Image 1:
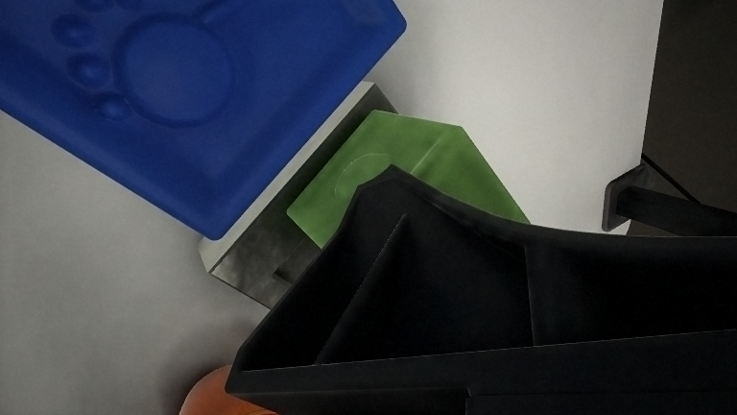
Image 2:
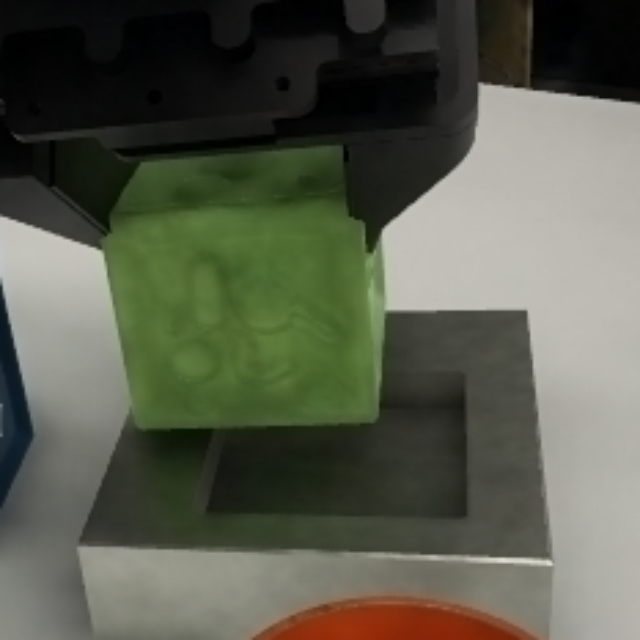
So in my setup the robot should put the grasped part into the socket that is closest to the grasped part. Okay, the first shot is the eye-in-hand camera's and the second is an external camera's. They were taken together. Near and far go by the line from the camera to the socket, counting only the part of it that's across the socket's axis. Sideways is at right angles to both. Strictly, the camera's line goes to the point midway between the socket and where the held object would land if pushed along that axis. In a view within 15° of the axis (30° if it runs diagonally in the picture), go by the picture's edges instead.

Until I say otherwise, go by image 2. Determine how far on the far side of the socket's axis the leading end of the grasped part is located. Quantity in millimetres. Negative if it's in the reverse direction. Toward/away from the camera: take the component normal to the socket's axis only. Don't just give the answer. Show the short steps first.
Image 2: leading end at (267, 365), socket at (335, 437)
Image 1: leading end at (370, 198), socket at (354, 257)
Let g be the gap along the axis, d the offset away from image 2's camera, and s the offset to the right in image 2
s ≈ -14.3 mm
In image 2 it looks 17.9 mm out along the axis: 0.83 g + 0.56 d + 0.02 s = 17.9
In image 1 it looks -23.5 mm across the axis (down is positive): -0.99 d - 0.16 s = -23.5
Solving: g = 4.3 mm, d = 26.0 mm
Answer: 26.0
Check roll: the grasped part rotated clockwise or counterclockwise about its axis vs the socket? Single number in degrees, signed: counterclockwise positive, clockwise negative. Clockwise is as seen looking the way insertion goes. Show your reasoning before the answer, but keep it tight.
Across its leading end, its midline runs from (157, 369) to (382, 361)
Matched to the socket, that would run from (157, 368) to (382, 362)
So it's rolled about 1° counterclockwise
Answer: 1
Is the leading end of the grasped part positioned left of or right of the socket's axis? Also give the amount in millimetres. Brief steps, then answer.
Leading end at (267, 365), socket at (335, 437)
Gap along the axis ≈ 4.2 mm
Pushed straight in, it lands at (268, 380)
Its miss has a component of 63.0 px left
Scale that way ≈ 4.4 px/mm
Offset = 63.0 / 4.4 = 14.3 mm
Answer: 14.3 mm left
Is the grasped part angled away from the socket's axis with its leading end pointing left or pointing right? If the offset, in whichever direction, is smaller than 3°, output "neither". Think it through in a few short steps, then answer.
Leading end at (267, 365)
50 mm back along its center line: (243, 170)
If it were straight, that would be at (250, 169)
The difference has a component of 7.5 px left
At about 4.62 px/mm, that's 7.5 / 4.62 = 1.6 mm
Its rear end leans asin(1.6 / 50) = 2° that way, so its leading end points right
Answer: neither
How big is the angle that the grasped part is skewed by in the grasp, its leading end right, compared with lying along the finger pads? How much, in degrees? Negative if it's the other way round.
0
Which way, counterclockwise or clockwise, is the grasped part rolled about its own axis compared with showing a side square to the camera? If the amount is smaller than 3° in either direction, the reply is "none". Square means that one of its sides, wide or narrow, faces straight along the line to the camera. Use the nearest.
clockwise
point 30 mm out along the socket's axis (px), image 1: (390, 288)
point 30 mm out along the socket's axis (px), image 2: (329, 319)
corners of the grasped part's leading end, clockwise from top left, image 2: (176, 315), (386, 305), (378, 427), (135, 432)
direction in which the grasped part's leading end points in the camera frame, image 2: [0.18, 0.85, 0.50]
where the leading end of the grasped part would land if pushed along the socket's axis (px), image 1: (365, 195)
